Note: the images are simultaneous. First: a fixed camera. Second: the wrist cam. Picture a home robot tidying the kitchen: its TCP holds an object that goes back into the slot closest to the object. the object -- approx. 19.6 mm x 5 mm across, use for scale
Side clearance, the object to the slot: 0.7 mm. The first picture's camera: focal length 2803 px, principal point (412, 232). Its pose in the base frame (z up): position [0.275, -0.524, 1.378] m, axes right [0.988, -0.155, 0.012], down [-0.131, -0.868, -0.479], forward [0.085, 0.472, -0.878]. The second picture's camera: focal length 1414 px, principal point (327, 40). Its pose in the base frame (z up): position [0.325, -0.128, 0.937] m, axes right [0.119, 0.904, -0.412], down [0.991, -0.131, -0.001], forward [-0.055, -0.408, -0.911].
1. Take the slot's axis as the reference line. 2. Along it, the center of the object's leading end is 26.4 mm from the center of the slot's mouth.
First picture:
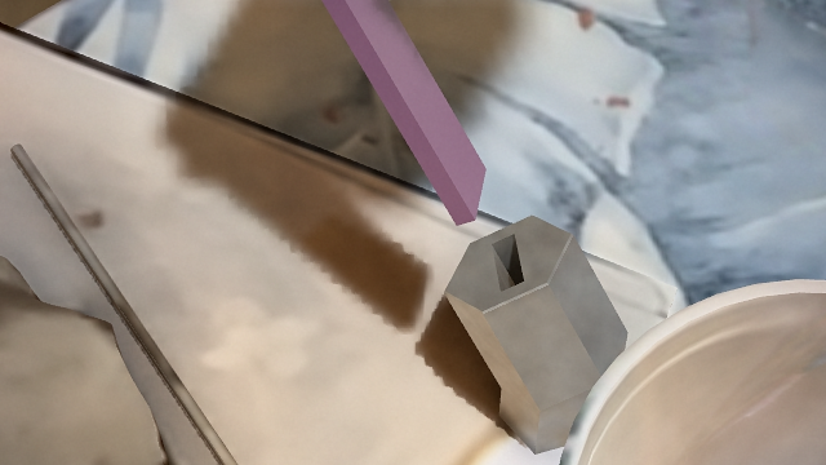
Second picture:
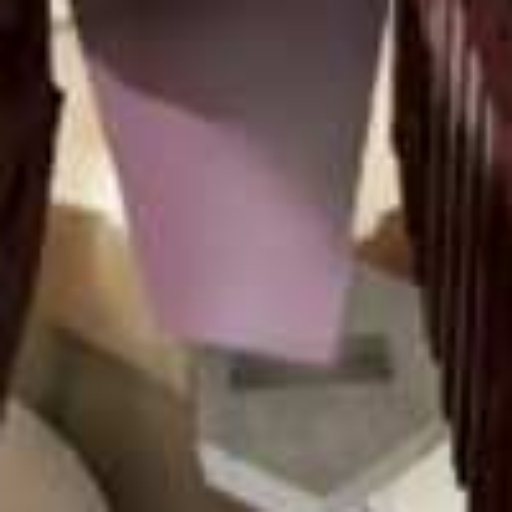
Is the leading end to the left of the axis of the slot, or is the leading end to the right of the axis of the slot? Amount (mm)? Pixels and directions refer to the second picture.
Left, 7.6 mm
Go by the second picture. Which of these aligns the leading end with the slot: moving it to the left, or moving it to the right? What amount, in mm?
Right, 7.6 mm
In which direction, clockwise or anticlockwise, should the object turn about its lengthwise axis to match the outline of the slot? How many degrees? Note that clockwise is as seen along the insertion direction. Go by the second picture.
Anticlockwise, 14.9°
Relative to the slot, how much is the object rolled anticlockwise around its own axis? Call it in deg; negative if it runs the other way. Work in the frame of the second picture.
-14.9
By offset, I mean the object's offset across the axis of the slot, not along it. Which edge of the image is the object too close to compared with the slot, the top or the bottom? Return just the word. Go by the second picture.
bottom
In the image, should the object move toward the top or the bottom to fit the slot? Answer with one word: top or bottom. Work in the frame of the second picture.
top
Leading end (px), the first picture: (471, 197)
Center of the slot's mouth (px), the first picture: (507, 262)
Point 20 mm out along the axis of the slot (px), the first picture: (472, 202)
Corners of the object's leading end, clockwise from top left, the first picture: (467, 174), (486, 168), (475, 220), (456, 226)
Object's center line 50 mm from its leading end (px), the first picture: (376, 35)
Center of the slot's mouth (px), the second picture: (311, 361)
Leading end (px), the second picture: (248, 327)
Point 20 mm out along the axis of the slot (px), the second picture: (315, 321)
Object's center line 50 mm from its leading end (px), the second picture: (240, 160)
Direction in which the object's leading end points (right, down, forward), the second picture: [-0.04, 0.45, 0.89]
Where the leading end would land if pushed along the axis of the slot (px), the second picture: (252, 380)
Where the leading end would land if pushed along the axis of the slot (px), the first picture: (518, 277)
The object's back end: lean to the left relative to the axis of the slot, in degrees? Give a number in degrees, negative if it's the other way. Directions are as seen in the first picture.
0.4
